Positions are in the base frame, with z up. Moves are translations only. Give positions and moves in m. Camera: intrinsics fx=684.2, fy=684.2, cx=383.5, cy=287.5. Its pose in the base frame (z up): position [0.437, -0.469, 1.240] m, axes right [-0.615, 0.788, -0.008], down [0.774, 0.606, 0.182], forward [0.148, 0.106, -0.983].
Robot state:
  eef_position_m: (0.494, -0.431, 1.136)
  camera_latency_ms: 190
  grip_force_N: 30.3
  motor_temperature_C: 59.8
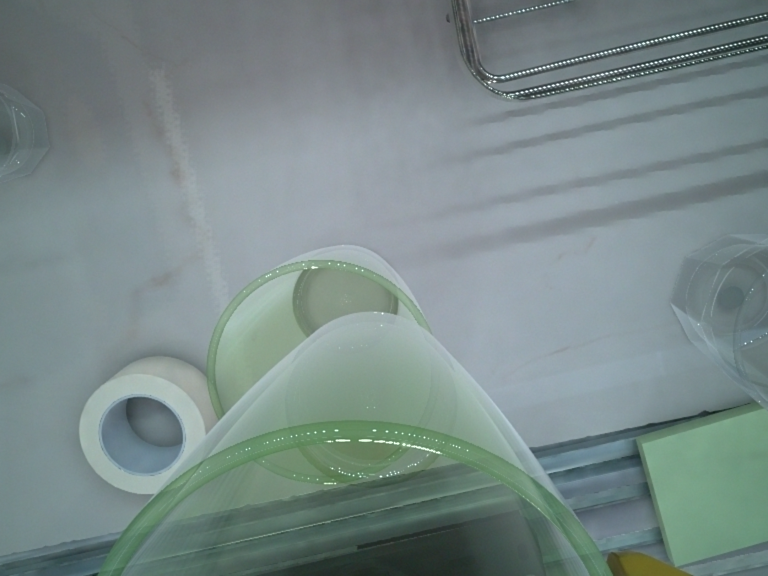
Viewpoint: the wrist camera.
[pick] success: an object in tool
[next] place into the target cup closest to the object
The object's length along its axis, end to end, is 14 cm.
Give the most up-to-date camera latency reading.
190 ms

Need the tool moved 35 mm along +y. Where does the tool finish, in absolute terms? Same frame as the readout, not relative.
(0.494, -0.396, 1.136)

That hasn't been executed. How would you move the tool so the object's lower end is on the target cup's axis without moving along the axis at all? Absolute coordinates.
(0.500, -0.448, 1.136)
